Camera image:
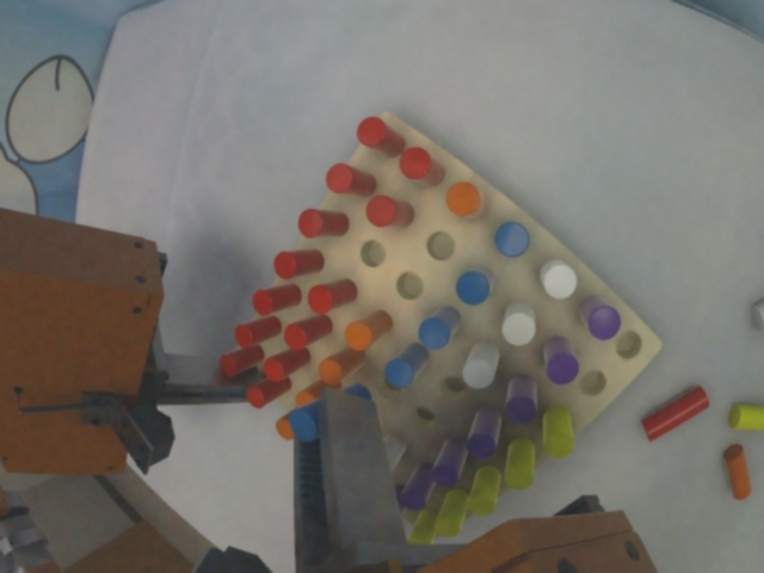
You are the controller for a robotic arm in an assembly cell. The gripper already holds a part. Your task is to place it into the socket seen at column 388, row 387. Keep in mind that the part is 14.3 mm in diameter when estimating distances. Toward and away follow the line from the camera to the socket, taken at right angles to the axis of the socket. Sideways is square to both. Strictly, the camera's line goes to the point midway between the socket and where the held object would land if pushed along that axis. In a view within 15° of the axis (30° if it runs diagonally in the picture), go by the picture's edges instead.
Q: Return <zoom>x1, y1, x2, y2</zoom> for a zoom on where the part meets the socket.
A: <zoom>260, 330, 420, 490</zoom>
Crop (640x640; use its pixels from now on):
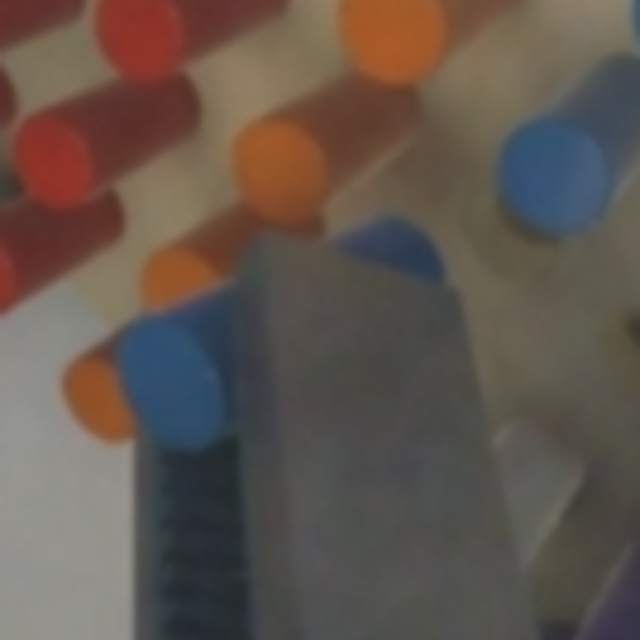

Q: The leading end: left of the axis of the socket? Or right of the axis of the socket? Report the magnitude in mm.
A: 6.6 mm left

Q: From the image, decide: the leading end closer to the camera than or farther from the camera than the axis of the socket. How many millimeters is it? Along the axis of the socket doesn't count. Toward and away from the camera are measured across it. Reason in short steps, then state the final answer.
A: Leading end at x=397, y=271, socket at x=511, y=232
Gap along the axis ≈ 36.2 mm
Pushed straight in, it lands at x=507, y=170
Its miss has a component of 41.3 px closer to the camera
Scale that way ≈ 6.17 px/mm
Offset = 41.3 / 6.17 = 6.7 mm
Answer: 6.7 mm closer

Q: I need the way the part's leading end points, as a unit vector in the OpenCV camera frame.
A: [0.51, -0.05, 0.86]

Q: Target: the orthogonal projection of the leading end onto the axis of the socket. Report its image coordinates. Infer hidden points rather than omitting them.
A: x=404, y=342
